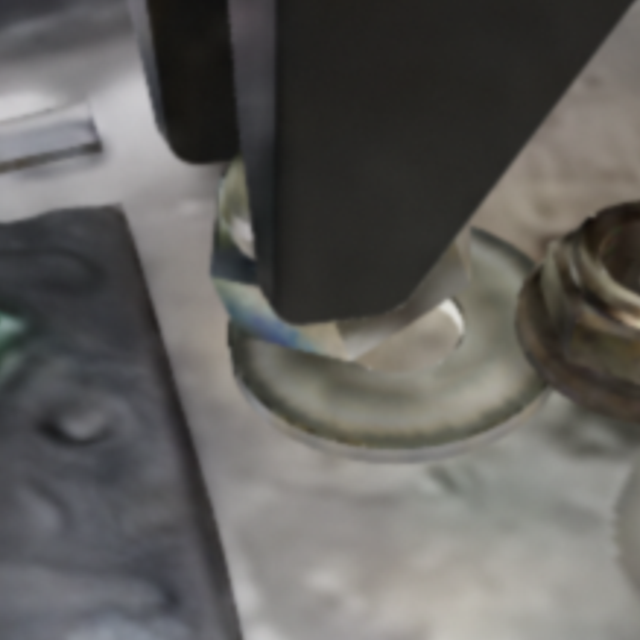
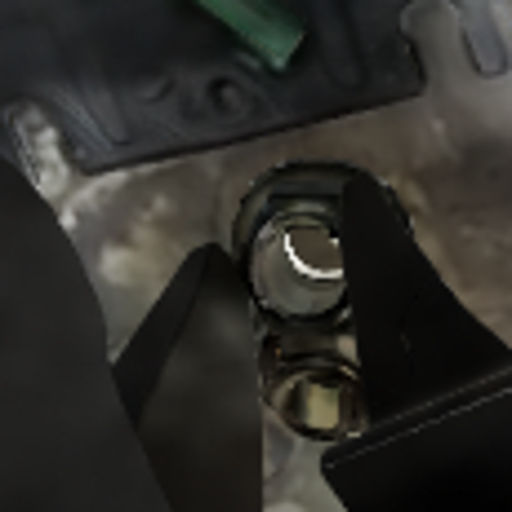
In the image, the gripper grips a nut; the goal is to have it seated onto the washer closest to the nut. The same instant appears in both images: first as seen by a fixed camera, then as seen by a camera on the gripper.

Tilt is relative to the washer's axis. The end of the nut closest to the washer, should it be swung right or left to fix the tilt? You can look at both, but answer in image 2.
It should be swung left.

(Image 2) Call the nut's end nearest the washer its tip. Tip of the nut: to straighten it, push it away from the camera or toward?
Toward

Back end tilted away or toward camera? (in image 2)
toward

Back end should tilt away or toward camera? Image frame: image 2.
away

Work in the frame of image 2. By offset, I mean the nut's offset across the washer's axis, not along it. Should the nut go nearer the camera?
No

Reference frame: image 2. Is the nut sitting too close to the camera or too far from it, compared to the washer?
Too close
